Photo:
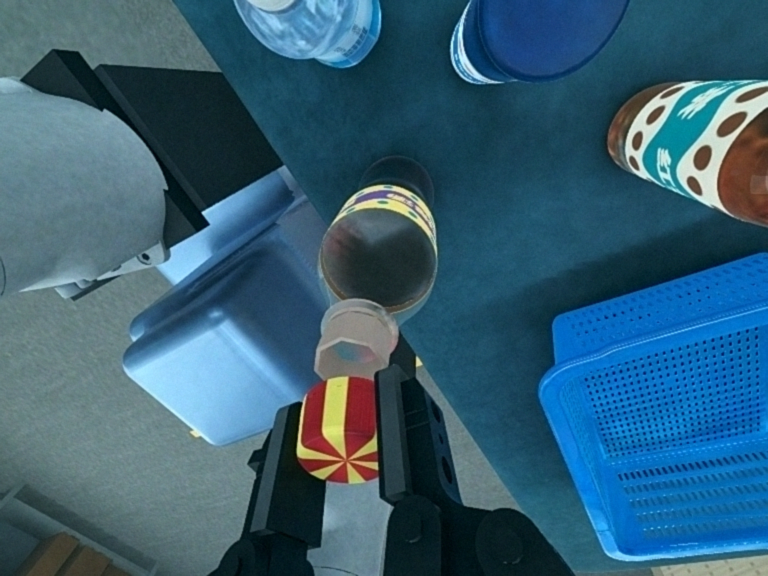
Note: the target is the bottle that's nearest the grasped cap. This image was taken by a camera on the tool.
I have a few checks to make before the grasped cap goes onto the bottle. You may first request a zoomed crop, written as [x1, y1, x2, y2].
[220, 300, 410, 490]
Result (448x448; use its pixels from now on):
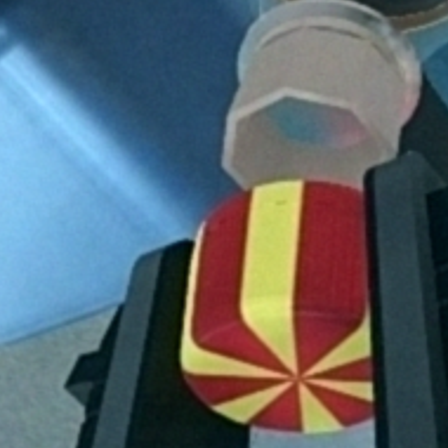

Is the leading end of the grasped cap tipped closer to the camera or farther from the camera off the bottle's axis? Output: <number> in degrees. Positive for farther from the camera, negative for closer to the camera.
-2

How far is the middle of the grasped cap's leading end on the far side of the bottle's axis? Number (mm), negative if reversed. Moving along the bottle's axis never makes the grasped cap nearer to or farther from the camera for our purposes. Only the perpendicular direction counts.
+10

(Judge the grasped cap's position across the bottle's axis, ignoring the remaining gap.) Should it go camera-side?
Yes.

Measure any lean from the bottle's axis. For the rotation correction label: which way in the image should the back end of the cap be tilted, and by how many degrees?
Left, 7°

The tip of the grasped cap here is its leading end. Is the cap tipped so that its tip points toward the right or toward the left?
Its tip points toward the left.

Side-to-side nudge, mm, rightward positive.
-3 mm

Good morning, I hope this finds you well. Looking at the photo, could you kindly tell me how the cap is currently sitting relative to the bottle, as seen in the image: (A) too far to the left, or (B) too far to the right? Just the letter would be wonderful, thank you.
B

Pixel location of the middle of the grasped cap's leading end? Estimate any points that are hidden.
[308, 254]

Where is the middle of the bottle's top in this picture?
[307, 159]

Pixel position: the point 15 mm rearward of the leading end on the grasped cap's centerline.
[300, 355]

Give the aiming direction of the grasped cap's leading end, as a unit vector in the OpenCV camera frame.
[-0.01, -0.56, 0.83]

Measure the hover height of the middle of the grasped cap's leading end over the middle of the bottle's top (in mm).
8 mm

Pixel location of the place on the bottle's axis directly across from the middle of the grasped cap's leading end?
[296, 199]

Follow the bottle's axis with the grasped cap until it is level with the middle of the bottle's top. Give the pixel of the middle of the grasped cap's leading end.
[318, 212]

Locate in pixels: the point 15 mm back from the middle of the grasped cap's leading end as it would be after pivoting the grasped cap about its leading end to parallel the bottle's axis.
[286, 350]

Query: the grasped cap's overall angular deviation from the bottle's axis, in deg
7°
